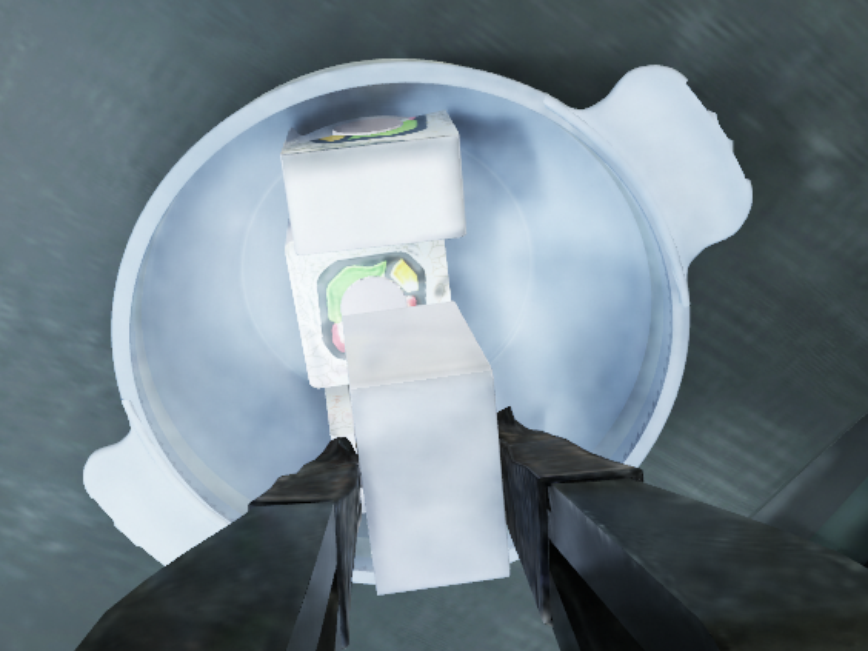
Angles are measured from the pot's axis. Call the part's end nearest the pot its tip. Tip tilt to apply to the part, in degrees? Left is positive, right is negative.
-1.8°
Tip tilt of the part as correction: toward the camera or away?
As correction, the tip should be tilted 5.0° toward the camera.
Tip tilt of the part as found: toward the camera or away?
As found, the tip is tilted 5.0° away from the camera.
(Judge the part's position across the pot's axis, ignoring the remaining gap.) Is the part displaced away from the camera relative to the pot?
Yes
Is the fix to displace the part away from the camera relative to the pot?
No
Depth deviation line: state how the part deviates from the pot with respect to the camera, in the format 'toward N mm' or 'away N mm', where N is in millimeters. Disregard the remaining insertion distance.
away 3.1 mm
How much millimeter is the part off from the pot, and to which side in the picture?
0.6 mm to the left
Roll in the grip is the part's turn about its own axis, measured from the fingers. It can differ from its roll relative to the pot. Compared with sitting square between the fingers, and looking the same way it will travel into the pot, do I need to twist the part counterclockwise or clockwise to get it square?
clockwise
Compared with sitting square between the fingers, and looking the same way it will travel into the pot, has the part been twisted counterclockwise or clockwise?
counterclockwise
